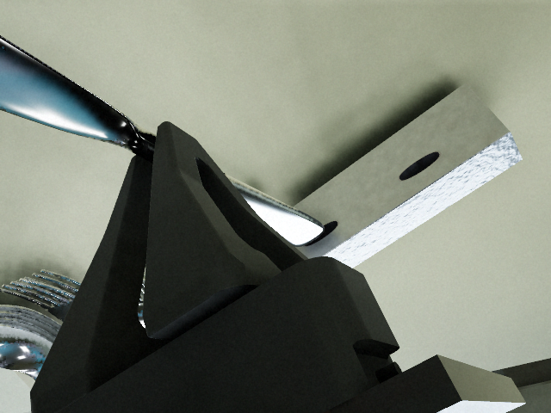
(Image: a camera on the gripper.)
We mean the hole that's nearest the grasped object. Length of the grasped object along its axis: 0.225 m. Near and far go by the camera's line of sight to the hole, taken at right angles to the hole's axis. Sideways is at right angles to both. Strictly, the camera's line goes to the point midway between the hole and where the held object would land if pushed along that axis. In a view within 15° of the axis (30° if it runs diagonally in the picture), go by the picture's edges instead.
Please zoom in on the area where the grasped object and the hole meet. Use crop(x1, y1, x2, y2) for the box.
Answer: crop(240, 160, 360, 280)
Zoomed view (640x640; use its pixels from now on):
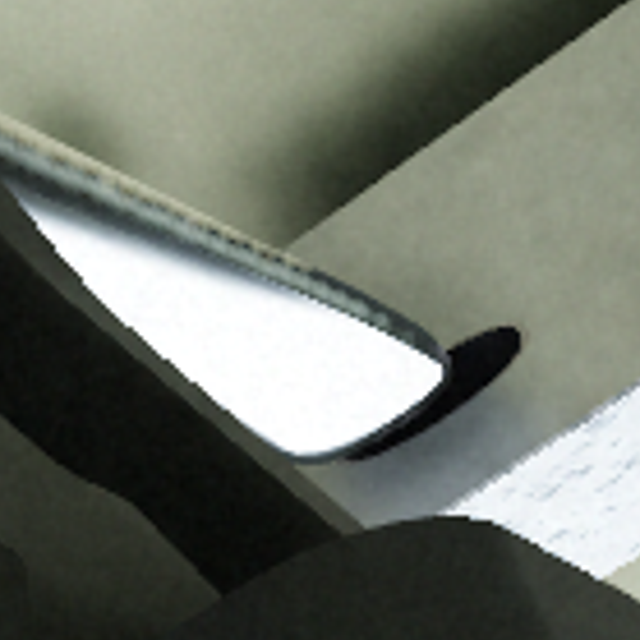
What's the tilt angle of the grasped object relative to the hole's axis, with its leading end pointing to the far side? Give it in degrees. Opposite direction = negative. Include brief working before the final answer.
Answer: If it were straight, the grasped object would be seen about 37° from end-on
It's seen about 31° from end-on
Its tail end leans 37 - 31 = 6° to the near side, so its leading end points to the far side
Answer: +6
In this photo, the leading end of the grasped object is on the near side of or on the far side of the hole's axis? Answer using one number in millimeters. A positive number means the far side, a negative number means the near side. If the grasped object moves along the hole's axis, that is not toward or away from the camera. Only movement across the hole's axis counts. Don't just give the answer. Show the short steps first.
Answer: Leading end at x=393, y=422, hole at x=428, y=394
Gap along the axis ≈ 0.1 mm
Pushed straight in, it lands at x=393, y=422
Its miss has a component of 13.9 px to the far side
Scale that way ≈ 9.21 px/mm
Offset = 13.9 / 9.21 = 1.5 mm
Answer: +1.5
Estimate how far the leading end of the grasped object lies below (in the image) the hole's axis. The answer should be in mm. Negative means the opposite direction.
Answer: +3.8
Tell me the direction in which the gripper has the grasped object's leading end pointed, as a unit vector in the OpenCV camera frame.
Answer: [0.52, 0.31, 0.80]
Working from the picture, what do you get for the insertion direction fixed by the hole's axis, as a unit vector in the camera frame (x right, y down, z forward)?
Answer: [0.56, 0.37, 0.74]
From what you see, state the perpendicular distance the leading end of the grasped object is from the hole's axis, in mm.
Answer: 4.1
